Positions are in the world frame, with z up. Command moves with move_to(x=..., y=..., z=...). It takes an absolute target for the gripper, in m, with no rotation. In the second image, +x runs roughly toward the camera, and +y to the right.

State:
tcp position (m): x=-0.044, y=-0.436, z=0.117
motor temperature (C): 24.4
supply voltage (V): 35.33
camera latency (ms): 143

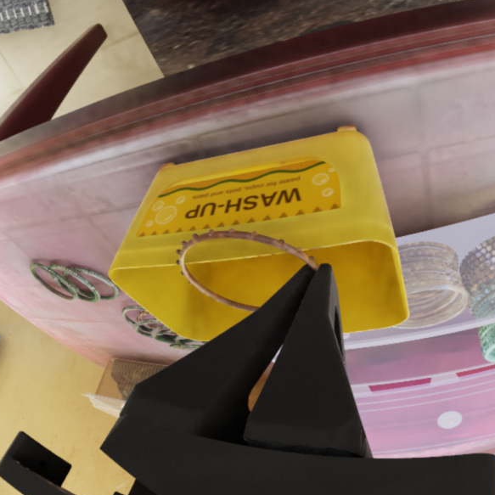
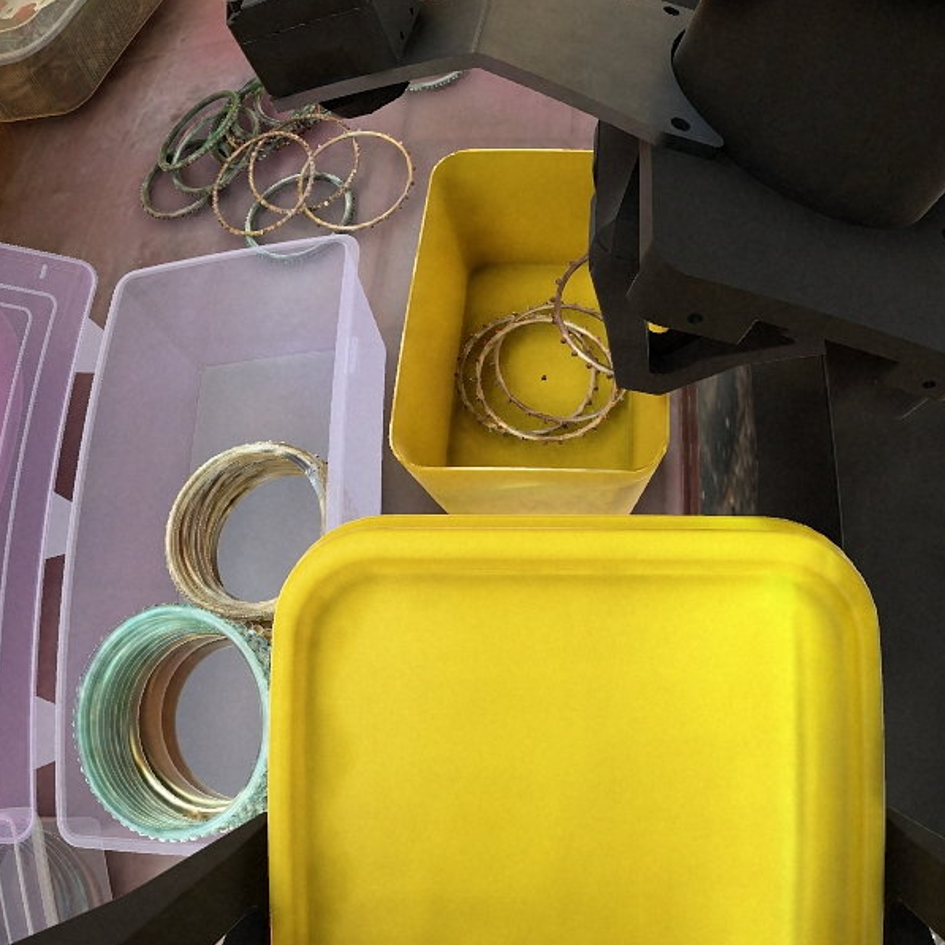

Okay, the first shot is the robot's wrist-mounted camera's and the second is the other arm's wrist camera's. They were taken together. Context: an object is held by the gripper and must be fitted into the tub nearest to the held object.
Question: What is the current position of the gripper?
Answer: x=-0.044, y=-0.436, z=0.117
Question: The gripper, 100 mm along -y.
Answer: move_to(x=-0.044, y=-0.536, z=0.117)
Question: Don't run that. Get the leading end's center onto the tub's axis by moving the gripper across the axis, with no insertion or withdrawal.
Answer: move_to(x=-0.053, y=-0.469, z=0.117)
